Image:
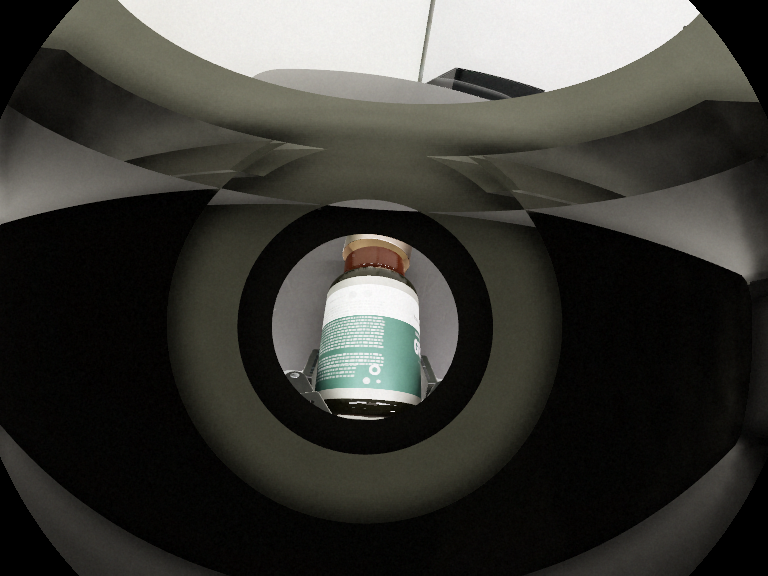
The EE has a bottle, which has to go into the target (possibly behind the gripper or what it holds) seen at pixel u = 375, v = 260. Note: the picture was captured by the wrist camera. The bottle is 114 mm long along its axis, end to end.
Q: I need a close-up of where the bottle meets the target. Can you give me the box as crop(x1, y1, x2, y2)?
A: crop(280, 170, 550, 440)
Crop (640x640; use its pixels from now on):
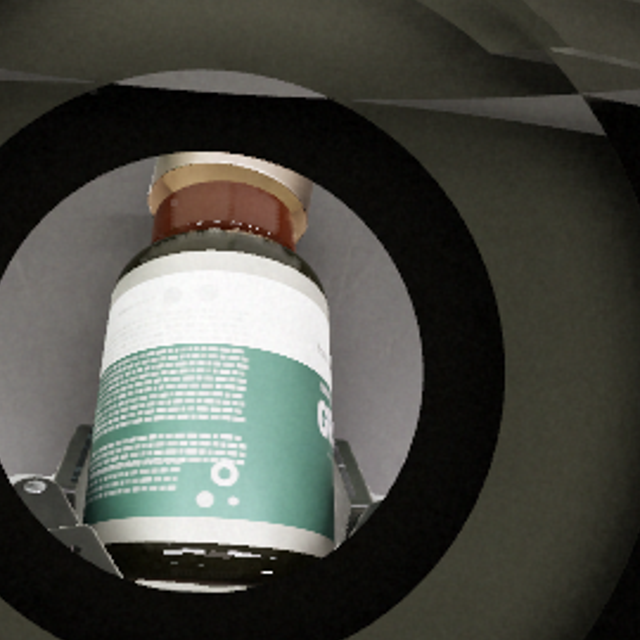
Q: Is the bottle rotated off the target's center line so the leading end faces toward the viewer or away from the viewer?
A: Away
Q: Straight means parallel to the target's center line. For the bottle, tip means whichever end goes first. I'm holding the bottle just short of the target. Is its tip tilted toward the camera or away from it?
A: Away from the camera.
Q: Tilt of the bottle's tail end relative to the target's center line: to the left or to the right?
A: Right
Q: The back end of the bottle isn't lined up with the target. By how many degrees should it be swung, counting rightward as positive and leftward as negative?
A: -6°
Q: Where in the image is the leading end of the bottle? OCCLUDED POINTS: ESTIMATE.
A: (224, 228)
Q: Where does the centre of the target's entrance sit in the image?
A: (226, 214)
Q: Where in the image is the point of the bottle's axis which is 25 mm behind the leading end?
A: (220, 294)
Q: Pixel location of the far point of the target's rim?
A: (218, 255)
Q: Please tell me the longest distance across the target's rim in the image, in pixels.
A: 156
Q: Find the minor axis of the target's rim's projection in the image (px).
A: 90
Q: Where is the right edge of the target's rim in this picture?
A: (304, 230)
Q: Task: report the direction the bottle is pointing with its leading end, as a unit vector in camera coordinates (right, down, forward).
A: [0.03, -0.83, 0.56]
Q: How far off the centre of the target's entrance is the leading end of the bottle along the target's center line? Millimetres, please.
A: 6 mm
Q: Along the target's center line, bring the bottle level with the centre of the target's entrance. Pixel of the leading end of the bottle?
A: (227, 213)
